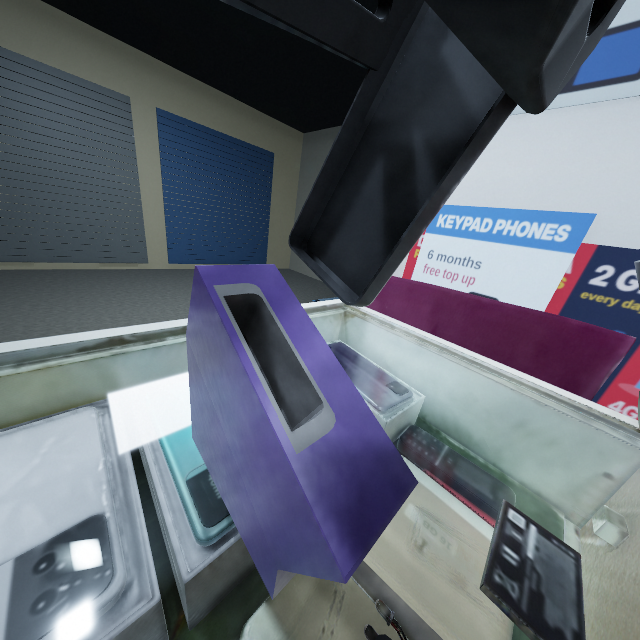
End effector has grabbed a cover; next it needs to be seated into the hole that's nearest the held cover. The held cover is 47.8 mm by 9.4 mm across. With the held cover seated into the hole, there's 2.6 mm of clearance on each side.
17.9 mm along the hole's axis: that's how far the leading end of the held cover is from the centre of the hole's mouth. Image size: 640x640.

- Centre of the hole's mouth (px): (272, 349)
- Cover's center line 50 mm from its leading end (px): (403, 135)
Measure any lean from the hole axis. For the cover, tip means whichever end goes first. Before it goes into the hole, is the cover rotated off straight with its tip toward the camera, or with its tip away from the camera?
It's rotated with its tip toward the camera.
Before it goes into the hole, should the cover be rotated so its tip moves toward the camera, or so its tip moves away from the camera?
It should be rotated so its tip moves away from the camera.
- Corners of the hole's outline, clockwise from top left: (222, 296), (258, 292), (327, 410), (291, 432)
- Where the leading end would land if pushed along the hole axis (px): (303, 304)
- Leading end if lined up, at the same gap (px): (290, 317)
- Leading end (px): (321, 274)
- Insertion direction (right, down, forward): [-0.44, 0.62, 0.65]
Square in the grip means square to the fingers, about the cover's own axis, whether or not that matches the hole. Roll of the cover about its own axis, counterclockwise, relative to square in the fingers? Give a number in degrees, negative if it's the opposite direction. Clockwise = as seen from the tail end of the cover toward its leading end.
-6.5
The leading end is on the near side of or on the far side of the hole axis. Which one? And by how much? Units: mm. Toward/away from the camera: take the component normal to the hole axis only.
Far side, 29.6 mm
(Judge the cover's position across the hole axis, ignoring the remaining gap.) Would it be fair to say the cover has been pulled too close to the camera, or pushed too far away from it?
pushed
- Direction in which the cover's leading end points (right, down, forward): [-0.49, 0.76, 0.42]
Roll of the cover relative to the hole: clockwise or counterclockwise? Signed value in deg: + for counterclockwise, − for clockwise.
-6.5
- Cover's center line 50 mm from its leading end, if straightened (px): (410, 128)
